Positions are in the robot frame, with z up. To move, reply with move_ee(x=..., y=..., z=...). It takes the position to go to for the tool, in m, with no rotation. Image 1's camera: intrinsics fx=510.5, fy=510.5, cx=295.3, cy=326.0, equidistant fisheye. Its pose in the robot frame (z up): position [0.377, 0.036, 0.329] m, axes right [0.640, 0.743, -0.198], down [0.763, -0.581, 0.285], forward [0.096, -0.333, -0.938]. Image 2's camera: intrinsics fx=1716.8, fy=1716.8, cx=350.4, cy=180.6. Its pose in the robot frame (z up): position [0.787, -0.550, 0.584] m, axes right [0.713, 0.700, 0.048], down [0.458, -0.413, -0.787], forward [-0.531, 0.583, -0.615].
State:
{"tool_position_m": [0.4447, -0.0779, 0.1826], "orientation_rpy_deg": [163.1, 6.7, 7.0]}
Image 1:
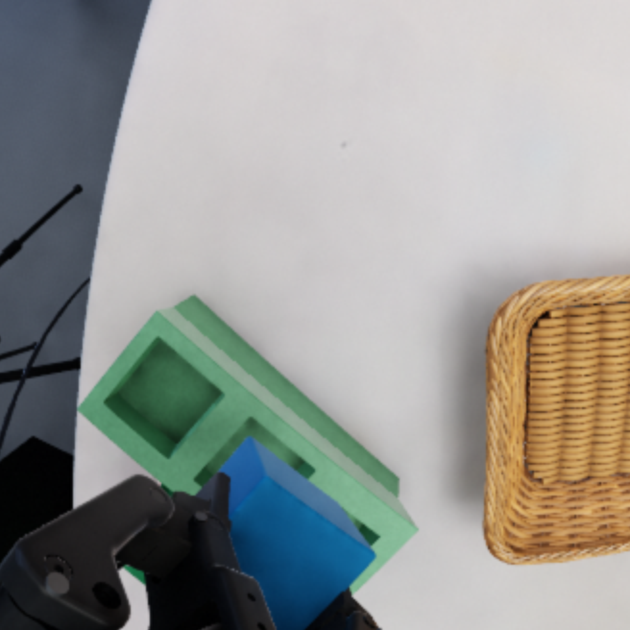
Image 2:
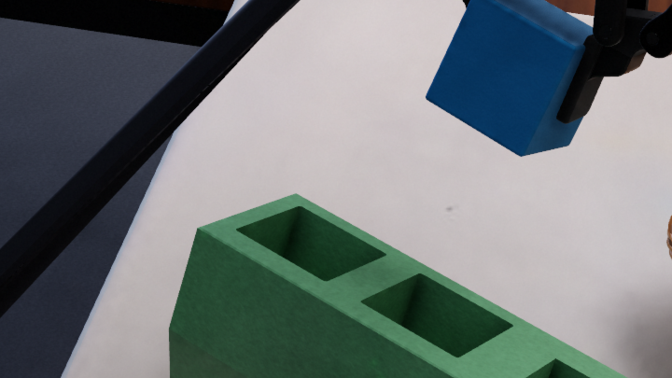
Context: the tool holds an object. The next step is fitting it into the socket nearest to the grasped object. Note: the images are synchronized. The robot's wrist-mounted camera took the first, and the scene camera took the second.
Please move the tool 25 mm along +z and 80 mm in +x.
move_ee(x=0.5247, y=-0.0779, z=0.2076)
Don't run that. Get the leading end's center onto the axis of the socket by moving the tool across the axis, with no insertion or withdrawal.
move_ee(x=0.4545, y=-0.0878, z=0.1862)
